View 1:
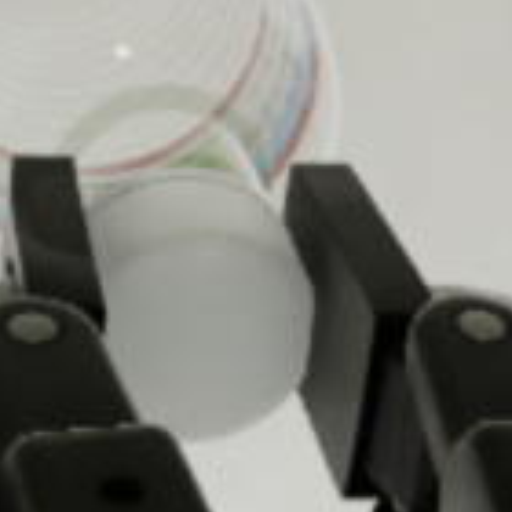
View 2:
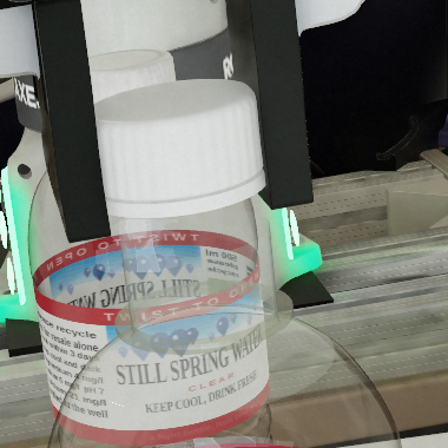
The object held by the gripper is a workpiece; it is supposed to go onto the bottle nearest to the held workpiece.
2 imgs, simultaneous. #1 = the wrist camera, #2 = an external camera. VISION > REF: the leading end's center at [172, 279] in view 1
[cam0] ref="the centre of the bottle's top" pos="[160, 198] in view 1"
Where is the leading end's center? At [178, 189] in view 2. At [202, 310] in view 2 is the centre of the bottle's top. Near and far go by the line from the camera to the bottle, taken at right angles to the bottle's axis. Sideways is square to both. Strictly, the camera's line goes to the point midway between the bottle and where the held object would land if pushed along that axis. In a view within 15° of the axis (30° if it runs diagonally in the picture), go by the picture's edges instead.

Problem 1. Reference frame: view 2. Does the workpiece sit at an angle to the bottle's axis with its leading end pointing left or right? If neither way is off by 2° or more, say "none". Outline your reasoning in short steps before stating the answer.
Leading end at [178, 189]
10 mm back along its center line: [171, 128]
If it were straight, that would be at [172, 128]
The difference has a component of 0.5 px left
At about 6.38 px/mm, that's 0.5 / 6.38 = 0.1 mm
Its tail end leans asin(0.1 / 10) = 1° that way, so its leading end points right
=> none

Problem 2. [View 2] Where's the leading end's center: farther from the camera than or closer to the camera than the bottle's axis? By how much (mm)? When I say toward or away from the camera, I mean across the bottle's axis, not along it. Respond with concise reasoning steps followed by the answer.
View 2: leading end at [178, 189], bottle at [202, 310]
View 1: leading end at [172, 279], bottle at [160, 198]
Let g be the gap along the axis, d the offset away from view 2's camera, and s the offset to the right in view 2
s ≈ -1.8 mm
In view 2 it looks 19.8 mm out along the axis: 0.93 g + 0.37 d = 19.8
In view 1 it looks 9.2 mm out along the axis: 0.44 g - 0.77 d + 0.46 s = 9.2
Solving: g = 21.6 mm, d = -0.7 mm
=> 0.7 mm closer

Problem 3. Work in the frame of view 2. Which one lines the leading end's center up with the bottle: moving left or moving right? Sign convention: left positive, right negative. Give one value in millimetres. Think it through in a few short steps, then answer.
Leading end at [178, 189], bottle at [202, 310]
Gap along the axis ≈ 21.5 mm
Pushed straight on, it lands at [192, 313]
Its miss has a component of 10.8 px left
Scale that way ≈ 6.05 px/mm
Offset = 10.8 / 6.05 = 1.8 mm
=> -1.8
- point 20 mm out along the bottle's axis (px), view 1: [187, 269]
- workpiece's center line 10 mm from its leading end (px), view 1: [186, 322]
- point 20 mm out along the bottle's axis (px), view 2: [190, 195]
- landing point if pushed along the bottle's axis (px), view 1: [145, 200]
